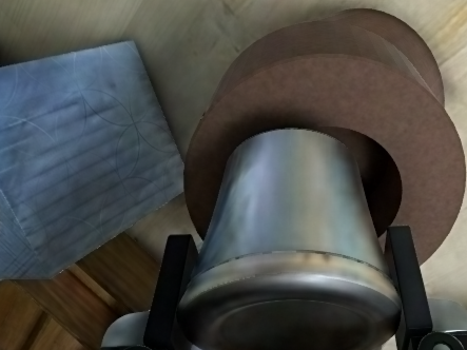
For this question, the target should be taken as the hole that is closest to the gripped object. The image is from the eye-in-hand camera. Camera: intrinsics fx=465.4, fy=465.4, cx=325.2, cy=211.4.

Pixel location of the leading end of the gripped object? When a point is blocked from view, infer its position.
(292, 175)
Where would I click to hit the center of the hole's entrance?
(326, 197)
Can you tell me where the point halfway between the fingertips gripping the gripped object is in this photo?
(292, 235)
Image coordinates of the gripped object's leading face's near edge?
(289, 126)
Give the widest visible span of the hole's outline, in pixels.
153 px
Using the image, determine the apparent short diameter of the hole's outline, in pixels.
130 px
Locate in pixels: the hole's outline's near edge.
(326, 125)
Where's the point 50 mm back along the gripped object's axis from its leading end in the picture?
(292, 300)
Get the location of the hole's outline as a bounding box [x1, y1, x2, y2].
[249, 126, 402, 256]
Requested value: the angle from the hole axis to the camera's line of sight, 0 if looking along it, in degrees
30.9 degrees
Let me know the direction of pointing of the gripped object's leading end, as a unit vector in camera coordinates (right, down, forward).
[-0.04, -0.80, 0.60]
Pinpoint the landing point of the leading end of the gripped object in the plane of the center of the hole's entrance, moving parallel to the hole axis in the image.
(293, 161)
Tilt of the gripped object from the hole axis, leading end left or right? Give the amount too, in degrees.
Left, 0.4 degrees
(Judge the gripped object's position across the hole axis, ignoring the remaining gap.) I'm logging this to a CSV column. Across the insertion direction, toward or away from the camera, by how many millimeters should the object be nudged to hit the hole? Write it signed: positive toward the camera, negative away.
-17
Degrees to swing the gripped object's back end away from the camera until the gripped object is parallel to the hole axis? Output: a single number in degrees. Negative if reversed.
-20.7
